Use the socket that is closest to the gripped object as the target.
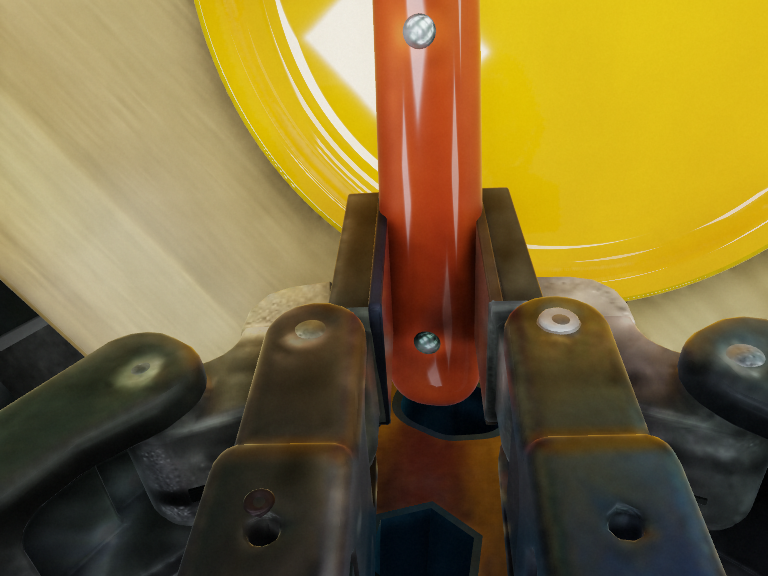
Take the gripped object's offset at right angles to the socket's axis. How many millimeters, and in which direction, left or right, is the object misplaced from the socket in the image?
3.4 mm, left
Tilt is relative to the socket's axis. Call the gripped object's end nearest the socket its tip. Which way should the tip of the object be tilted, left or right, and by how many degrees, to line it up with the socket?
Left, 4 degrees
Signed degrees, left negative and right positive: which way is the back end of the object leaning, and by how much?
-4°
